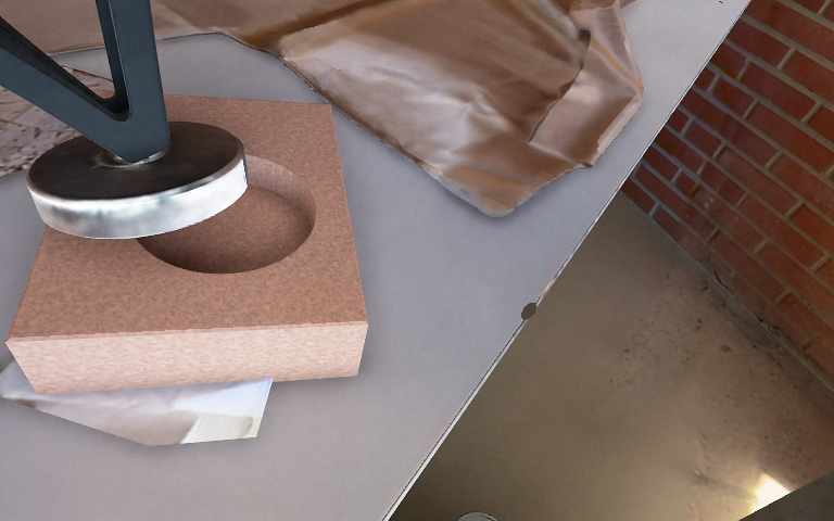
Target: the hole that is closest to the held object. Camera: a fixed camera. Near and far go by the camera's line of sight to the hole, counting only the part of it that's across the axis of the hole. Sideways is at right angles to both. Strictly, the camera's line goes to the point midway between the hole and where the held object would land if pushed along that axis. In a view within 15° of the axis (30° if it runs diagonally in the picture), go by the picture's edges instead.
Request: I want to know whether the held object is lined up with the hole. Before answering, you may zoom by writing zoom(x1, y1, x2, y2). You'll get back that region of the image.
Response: zoom(0, 20, 450, 470)
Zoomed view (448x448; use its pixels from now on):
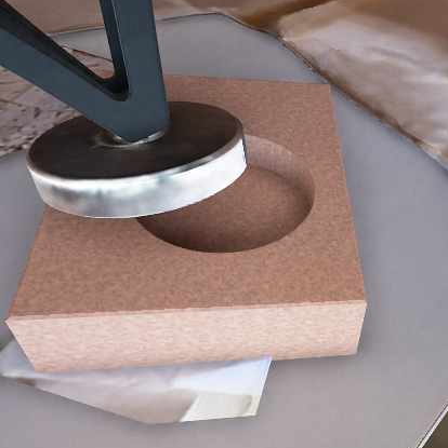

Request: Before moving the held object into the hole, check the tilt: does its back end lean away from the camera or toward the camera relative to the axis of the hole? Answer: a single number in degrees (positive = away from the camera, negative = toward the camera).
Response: 15

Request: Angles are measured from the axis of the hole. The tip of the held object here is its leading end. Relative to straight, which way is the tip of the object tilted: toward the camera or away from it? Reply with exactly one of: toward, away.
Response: toward

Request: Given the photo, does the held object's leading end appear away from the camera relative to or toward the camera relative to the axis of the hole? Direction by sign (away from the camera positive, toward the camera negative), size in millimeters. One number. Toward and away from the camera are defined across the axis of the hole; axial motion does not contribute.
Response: -0.3

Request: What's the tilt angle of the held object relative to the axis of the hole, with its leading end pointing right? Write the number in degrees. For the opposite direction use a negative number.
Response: 5

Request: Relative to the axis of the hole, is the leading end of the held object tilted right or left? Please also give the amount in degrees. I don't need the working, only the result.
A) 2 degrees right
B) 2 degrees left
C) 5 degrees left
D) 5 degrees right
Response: D

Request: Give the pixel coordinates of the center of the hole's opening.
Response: (225, 186)

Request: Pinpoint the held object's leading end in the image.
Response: (150, 170)

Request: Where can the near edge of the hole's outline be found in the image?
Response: (238, 251)

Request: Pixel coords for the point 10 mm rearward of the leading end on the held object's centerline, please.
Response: (142, 144)

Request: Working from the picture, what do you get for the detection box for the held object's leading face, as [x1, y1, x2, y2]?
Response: [40, 132, 248, 220]

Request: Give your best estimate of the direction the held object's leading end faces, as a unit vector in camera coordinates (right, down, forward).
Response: [-0.02, 0.83, 0.56]

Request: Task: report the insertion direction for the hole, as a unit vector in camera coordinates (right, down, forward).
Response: [-0.19, 0.67, 0.72]

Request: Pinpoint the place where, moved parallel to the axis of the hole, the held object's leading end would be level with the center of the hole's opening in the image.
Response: (155, 193)
